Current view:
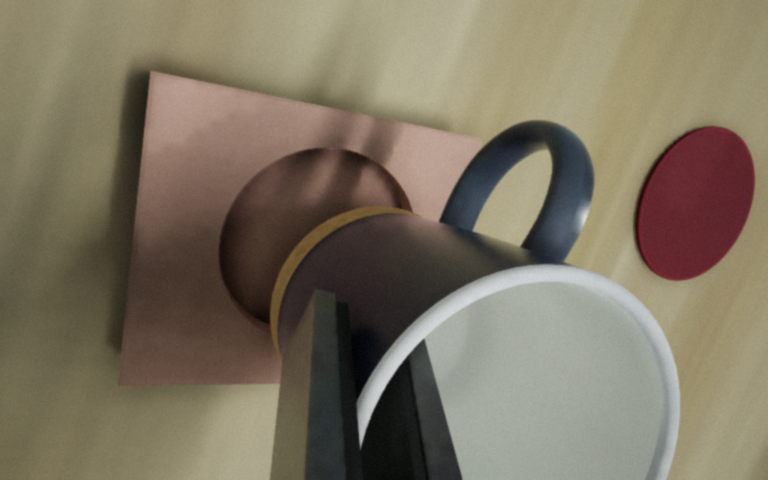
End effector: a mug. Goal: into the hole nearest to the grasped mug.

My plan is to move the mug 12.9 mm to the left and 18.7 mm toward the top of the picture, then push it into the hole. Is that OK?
No. Tilt the mug's back end 3° to the right and 6° toward the bottom of the picture, pivoting on its leading end. Then make that move, and guide it straight in.
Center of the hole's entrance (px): (324, 249)
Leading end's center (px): (374, 309)
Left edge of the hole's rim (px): (219, 262)
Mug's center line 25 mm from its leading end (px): (397, 331)
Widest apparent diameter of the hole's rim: 204 px
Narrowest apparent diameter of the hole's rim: 186 px
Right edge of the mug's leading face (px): (468, 295)
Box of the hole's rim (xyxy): [219, 148, 415, 342]
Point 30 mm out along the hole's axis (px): (349, 275)
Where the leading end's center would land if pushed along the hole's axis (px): (356, 290)
